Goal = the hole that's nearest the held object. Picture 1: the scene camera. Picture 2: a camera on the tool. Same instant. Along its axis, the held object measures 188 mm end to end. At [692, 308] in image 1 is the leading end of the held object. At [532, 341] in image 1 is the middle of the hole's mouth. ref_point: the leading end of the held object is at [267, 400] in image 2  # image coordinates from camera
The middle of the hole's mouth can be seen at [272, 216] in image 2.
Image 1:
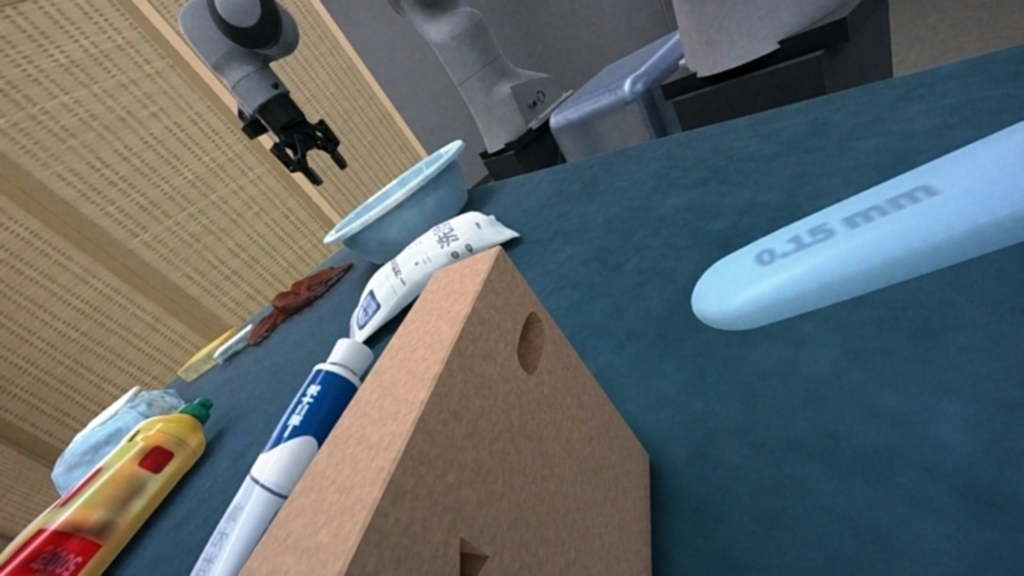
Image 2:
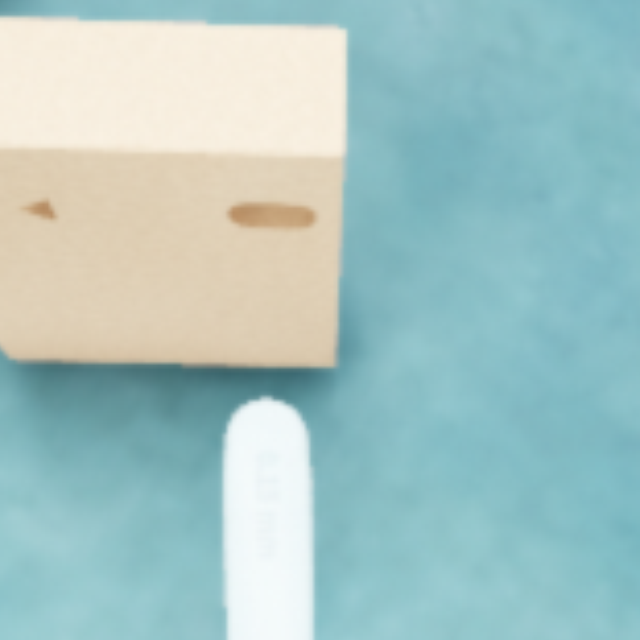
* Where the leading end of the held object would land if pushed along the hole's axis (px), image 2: [270, 217]
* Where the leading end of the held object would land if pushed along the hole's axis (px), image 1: [532, 344]
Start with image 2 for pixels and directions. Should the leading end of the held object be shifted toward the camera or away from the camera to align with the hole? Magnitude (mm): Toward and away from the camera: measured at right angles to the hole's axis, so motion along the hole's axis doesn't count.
Toward, 0.3 mm
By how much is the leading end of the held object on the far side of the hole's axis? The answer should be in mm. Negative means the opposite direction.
+0.3
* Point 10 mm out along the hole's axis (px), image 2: [271, 271]
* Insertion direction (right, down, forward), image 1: [-0.81, 0.27, 0.52]
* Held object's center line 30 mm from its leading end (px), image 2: [265, 559]
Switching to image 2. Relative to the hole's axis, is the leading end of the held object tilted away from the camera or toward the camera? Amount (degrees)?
Away, 10°
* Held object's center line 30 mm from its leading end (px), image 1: [927, 222]
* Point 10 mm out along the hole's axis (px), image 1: [572, 332]
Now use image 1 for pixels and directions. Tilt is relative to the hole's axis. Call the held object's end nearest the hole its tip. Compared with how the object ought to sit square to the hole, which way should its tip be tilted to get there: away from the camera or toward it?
Toward it
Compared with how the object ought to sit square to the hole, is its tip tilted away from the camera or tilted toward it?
Away from the camera
